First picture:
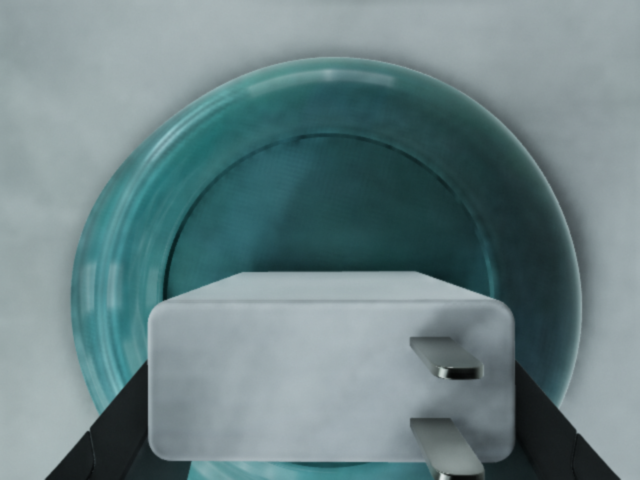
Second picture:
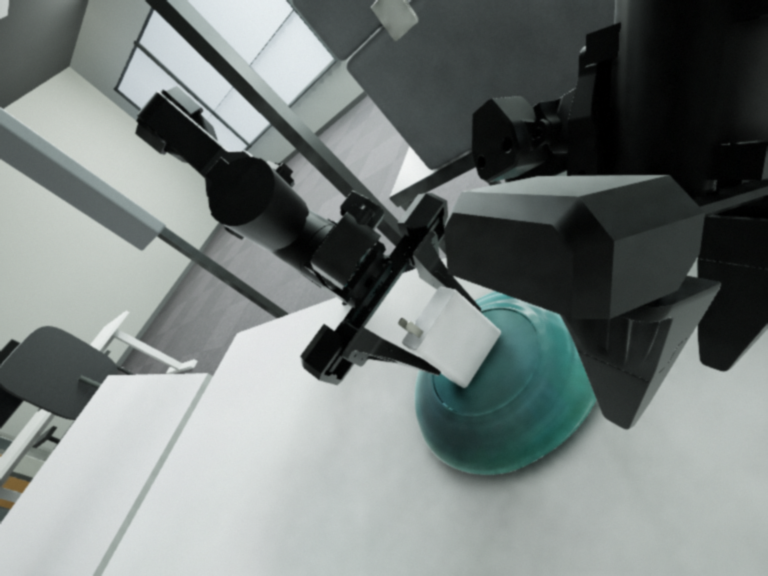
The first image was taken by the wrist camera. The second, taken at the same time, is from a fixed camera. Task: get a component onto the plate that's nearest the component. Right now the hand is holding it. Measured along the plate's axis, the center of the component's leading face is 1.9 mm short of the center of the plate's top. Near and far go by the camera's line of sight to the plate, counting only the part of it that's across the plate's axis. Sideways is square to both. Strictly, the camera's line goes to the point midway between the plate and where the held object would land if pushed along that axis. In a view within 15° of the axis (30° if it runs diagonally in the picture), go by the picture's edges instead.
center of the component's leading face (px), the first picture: (329, 313)
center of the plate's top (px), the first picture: (329, 293)
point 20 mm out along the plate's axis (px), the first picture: (328, 296)
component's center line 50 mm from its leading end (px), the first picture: (329, 360)
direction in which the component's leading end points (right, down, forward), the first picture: [0.02, 0.00, 1.00]
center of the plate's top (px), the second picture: (480, 359)
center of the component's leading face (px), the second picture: (475, 355)
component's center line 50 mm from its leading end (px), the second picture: (437, 324)
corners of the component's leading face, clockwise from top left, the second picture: (483, 325), (503, 331), (465, 389), (448, 379)
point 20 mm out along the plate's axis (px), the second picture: (468, 347)
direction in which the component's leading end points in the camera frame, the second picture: [0.71, 0.58, 0.41]
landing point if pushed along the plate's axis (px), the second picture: (476, 356)
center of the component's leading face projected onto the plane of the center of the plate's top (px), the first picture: (329, 313)
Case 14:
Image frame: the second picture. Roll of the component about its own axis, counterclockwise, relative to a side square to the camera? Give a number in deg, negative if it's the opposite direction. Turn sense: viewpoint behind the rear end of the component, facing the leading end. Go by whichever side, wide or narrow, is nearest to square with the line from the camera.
10.6
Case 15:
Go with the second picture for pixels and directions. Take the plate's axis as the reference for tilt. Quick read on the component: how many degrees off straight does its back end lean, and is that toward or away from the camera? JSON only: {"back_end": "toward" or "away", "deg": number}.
{"back_end": "away", "deg": 5.1}
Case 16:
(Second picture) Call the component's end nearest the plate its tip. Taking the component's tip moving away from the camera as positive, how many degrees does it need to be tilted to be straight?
5.1°
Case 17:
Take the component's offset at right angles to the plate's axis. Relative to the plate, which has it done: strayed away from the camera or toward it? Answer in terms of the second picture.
away
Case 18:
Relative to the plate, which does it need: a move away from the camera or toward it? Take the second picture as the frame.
toward
